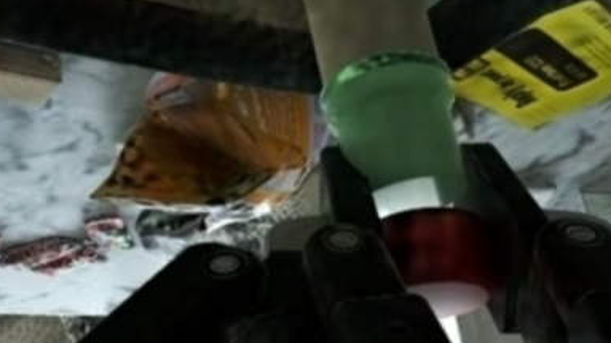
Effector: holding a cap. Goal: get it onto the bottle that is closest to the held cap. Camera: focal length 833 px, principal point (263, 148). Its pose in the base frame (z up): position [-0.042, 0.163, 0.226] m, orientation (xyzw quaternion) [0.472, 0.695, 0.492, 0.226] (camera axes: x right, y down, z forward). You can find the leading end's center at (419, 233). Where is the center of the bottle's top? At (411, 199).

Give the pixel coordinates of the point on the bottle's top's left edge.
(355, 212)
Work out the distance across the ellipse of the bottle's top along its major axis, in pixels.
116
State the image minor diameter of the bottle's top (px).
38
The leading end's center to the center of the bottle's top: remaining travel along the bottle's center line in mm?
7 mm
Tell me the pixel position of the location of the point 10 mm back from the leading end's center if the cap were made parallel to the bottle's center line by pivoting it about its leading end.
(432, 285)
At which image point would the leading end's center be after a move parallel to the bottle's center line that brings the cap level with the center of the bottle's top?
(411, 200)
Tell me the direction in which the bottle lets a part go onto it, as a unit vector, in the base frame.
[0.00, 0.00, -1.00]
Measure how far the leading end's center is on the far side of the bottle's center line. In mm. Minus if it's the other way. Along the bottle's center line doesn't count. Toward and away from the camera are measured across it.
0
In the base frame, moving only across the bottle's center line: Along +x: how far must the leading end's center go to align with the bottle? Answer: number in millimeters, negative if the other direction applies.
0
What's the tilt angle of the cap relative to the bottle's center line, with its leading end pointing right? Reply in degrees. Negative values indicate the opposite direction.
+4
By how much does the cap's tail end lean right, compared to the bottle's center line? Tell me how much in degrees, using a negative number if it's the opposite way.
-4
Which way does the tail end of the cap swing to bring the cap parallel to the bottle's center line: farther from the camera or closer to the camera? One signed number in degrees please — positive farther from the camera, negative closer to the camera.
+6
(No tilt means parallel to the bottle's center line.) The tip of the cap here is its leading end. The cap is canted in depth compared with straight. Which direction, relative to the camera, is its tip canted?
Away from the camera
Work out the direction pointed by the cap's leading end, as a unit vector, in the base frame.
[0.03, 0.13, -0.99]
